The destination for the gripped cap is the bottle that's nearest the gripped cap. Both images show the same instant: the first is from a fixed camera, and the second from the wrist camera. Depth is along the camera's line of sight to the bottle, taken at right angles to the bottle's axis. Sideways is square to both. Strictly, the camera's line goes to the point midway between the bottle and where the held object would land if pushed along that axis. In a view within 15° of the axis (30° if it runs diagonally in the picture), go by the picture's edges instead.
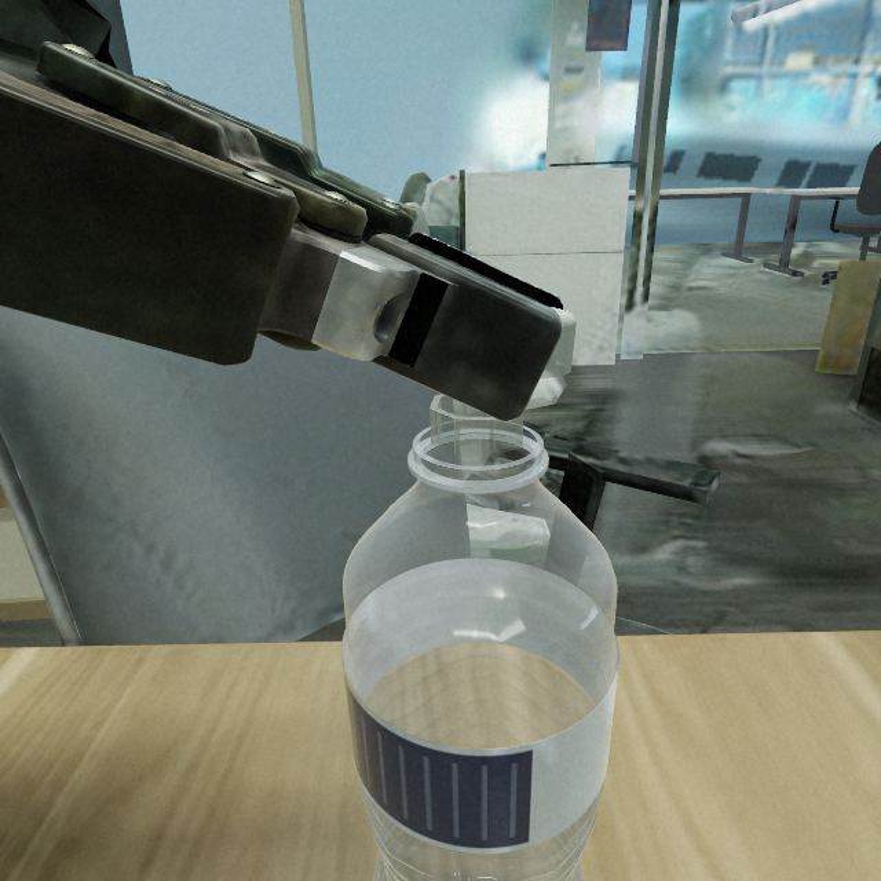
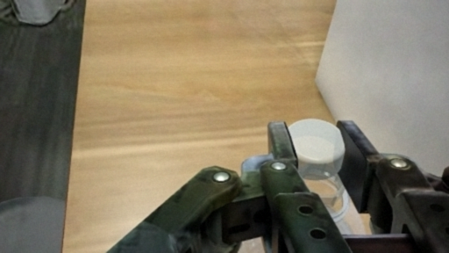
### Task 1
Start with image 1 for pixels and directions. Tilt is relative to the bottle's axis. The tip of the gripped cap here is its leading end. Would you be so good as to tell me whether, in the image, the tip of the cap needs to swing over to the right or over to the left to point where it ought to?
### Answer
It needs to swing 4.0° over to the right.
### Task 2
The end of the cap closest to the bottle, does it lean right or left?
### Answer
It leans left.
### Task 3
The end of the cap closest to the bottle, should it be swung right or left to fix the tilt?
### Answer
It should be swung right.
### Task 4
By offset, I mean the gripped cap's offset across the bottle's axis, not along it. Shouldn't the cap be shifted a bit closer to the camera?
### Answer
Yes
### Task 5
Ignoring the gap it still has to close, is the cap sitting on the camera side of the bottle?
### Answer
No
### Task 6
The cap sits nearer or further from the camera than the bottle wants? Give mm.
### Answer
Further, 5 mm.
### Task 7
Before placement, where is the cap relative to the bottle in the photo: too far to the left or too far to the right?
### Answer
It's too far to the right.
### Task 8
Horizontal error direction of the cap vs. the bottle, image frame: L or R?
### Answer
R
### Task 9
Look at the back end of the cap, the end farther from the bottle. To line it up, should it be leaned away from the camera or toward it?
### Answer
Toward it
